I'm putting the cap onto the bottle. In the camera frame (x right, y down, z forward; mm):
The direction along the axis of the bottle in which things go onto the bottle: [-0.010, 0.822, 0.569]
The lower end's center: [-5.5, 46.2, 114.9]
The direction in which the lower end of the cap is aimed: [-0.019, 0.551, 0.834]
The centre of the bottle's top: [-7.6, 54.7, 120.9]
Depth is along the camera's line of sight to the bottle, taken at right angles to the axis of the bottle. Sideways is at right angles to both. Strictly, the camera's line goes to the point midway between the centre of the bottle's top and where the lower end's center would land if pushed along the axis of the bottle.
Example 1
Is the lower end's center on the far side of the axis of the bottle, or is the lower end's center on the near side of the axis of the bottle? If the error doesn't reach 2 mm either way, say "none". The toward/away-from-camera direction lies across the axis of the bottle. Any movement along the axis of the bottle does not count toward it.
none
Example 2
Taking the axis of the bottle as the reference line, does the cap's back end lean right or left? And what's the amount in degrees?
1.1° left
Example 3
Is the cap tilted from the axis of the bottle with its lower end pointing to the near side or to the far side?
Far side
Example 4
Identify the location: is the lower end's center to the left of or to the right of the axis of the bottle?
Right
